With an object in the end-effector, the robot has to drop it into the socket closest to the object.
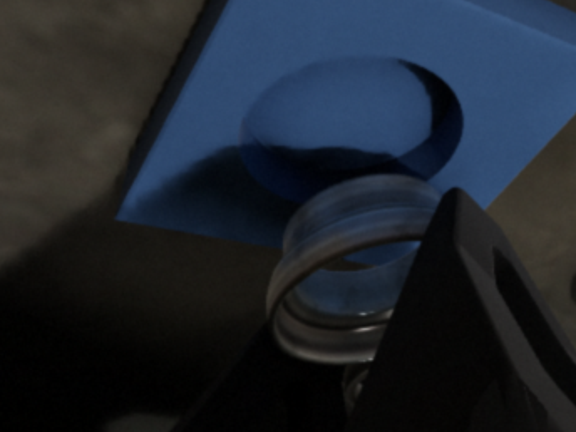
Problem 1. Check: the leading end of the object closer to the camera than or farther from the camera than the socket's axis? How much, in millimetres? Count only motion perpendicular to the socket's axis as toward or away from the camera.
18 mm farther
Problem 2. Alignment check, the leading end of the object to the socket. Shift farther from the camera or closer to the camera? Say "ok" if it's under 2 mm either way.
Closer
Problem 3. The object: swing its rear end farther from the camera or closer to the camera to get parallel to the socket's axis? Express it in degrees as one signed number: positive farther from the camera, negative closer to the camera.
0.3
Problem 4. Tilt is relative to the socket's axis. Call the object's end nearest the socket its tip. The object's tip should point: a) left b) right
b
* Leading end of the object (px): [366, 227]
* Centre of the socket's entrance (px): [354, 138]
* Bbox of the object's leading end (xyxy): [282, 172, 444, 275]
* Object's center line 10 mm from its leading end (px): [375, 270]
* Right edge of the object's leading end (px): [445, 209]
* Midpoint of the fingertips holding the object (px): [387, 268]
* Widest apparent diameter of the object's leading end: 166 px
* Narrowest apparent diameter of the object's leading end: 96 px
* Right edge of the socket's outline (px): [463, 124]
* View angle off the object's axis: 55.7°
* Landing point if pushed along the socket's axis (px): [362, 192]
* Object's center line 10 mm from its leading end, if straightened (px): [370, 271]
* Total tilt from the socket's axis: 4.9°
